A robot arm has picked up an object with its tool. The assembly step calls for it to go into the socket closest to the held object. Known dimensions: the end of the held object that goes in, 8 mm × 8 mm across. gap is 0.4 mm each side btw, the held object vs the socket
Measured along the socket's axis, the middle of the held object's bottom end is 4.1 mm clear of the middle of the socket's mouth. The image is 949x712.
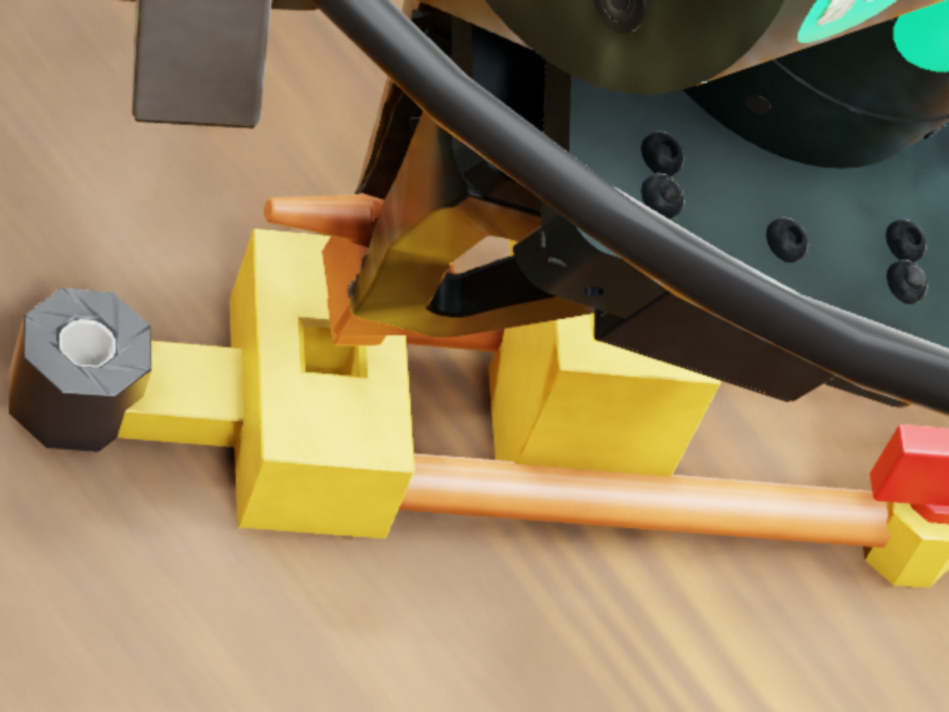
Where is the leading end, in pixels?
(348, 329)
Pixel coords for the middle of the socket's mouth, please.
(332, 347)
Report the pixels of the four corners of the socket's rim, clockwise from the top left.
(301, 319), (361, 325), (364, 375), (304, 370)
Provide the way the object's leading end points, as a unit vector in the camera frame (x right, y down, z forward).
[-0.31, 0.43, 0.85]
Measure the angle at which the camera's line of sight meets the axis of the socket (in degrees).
37.0°
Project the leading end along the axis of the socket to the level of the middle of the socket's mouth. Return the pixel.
(343, 344)
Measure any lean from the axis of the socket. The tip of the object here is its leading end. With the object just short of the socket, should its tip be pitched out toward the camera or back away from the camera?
Out toward the camera
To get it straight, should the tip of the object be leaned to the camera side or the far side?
Lean it 6.9° to the camera side.
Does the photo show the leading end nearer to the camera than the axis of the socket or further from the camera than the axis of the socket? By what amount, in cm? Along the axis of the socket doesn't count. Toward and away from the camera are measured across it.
Further, 0.1 cm
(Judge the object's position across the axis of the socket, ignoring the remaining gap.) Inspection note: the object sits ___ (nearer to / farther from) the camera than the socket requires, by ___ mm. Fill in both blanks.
Farther from, 1 mm
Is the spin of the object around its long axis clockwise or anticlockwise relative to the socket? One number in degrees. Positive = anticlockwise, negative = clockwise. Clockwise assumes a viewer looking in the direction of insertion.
7.2
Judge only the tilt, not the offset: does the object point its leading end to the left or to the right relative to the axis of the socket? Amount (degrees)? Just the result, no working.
Left, 6.0°
